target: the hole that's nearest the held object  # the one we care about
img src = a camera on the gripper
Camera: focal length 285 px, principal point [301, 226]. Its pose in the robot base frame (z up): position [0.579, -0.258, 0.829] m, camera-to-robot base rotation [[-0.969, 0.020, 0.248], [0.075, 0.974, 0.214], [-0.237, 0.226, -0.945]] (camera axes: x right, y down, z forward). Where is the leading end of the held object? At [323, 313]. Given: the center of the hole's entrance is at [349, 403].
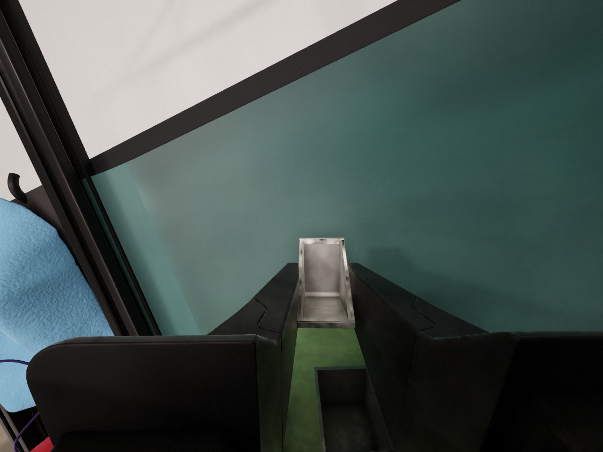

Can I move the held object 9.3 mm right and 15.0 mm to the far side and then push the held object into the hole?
No. That move goes the wrong way. Tilt the held object's rear end 12° to the near side, pivoting on its leading end. Twist it 3° counterclockwise, as seen from its rear end. Move the held object 9.3 mm right and 15.0 mm to the near side. Then push it straight in.
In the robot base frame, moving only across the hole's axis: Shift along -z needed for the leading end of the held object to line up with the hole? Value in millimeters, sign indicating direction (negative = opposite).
-13.8
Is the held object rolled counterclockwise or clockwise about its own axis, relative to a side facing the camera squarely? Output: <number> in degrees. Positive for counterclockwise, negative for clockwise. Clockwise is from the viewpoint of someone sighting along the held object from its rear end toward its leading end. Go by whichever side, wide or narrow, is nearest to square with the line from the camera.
3
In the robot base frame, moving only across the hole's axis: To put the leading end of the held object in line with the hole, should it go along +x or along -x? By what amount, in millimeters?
-x, 11.0 mm
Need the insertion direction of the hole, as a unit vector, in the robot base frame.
[0.06, 1.00, 0.00]
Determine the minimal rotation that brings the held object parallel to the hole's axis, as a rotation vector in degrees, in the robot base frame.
[-12, 1, -2]
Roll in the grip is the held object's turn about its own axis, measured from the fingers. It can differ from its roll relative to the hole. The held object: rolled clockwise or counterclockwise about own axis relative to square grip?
Clockwise
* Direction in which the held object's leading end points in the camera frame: [0.01, 1.00, 0.01]
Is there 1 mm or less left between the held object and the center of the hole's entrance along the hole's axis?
No
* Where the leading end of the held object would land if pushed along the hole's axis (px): [323, 369]
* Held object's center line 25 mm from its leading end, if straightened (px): [323, 249]
